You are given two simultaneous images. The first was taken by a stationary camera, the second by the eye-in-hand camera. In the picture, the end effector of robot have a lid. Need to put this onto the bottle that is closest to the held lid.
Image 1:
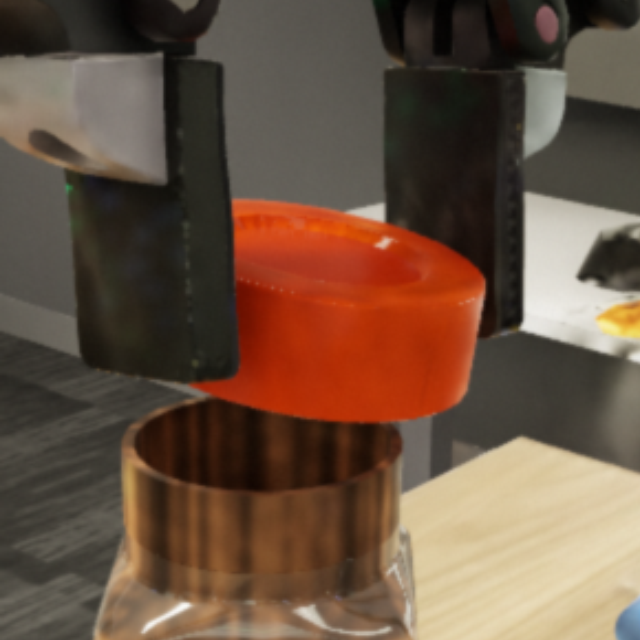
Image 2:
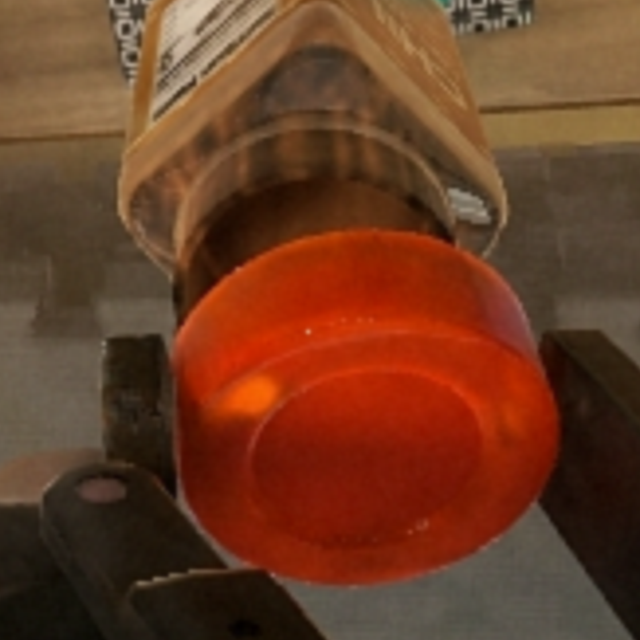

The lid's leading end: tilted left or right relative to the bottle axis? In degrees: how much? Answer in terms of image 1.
Left, 9 degrees

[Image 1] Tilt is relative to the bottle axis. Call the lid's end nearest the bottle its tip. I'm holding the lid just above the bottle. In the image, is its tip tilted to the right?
No
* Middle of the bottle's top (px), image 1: (263, 440)
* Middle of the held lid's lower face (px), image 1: (302, 356)
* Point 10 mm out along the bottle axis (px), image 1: (263, 371)
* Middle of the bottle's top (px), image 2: (315, 297)
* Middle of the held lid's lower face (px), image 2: (347, 376)
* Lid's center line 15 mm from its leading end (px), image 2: (367, 462)
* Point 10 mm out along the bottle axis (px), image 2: (318, 340)
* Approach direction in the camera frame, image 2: [0.11, -0.55, 0.83]
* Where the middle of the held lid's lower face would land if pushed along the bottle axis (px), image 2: (341, 323)
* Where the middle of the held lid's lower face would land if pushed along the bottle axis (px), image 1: (301, 441)
